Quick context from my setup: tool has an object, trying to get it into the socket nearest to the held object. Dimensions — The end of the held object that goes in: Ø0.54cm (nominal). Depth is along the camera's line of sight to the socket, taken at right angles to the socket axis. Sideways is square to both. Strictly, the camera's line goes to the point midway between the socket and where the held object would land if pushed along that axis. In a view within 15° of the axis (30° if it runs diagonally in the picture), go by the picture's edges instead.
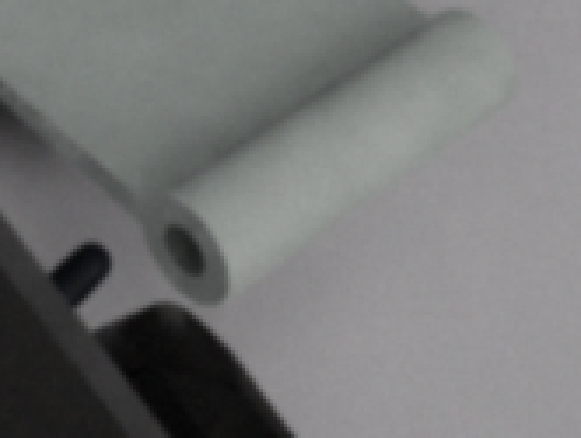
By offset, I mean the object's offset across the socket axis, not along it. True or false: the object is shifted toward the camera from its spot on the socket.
True
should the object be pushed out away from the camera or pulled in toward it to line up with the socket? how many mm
pushed out away from the camera, 4 mm
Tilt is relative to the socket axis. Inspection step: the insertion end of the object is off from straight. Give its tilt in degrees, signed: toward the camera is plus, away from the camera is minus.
18°
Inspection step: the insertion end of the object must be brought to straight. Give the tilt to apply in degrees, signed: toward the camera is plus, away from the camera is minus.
-18°
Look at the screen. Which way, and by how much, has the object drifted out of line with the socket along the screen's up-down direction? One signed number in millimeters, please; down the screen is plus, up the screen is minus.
-5 mm
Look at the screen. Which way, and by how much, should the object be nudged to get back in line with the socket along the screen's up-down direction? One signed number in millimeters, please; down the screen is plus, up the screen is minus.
+5 mm
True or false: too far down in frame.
False
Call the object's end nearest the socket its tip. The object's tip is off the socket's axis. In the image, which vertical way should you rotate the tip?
Down
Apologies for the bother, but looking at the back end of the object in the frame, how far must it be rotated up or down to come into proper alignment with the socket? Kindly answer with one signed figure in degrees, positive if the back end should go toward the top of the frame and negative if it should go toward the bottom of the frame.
+11°
